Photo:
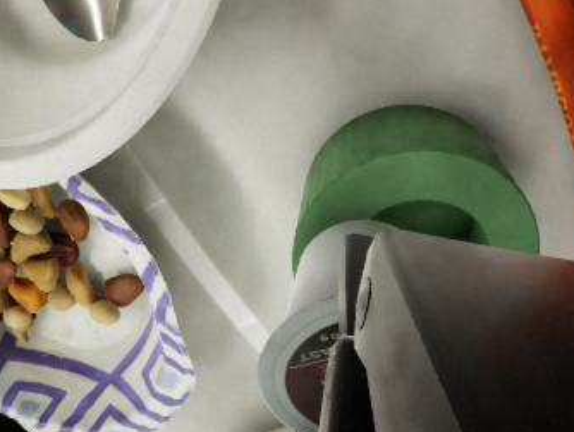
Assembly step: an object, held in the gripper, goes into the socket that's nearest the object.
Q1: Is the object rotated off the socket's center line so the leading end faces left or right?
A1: Left
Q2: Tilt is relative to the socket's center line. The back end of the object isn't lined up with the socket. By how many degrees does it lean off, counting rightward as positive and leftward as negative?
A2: +2°
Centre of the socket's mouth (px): (418, 267)
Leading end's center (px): (361, 272)
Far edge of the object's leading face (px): (368, 320)
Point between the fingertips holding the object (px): (359, 341)
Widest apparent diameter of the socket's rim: 150 px
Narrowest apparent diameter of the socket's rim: 124 px
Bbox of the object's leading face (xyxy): [298, 218, 423, 321]
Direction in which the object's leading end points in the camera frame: [-0.09, -0.33, 0.94]
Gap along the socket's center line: 0.8 mm
